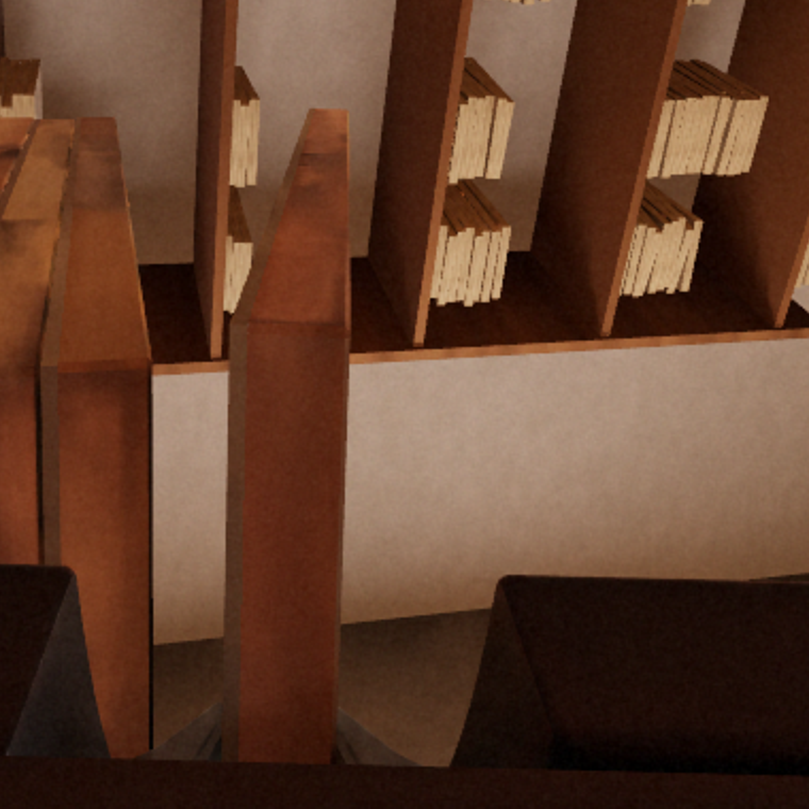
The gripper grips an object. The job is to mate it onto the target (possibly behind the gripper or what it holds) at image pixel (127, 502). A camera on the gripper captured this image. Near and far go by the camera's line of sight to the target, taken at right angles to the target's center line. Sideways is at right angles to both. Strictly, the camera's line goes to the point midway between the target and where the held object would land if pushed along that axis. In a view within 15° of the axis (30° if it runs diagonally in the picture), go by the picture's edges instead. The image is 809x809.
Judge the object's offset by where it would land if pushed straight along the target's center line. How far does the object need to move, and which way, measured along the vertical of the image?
1.5 mm toward the top
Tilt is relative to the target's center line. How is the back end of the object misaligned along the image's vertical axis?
Tilted down
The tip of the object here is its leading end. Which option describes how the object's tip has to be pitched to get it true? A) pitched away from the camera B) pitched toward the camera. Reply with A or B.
B
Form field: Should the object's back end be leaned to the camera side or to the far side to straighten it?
The back end should be leaned 13° to the far side.
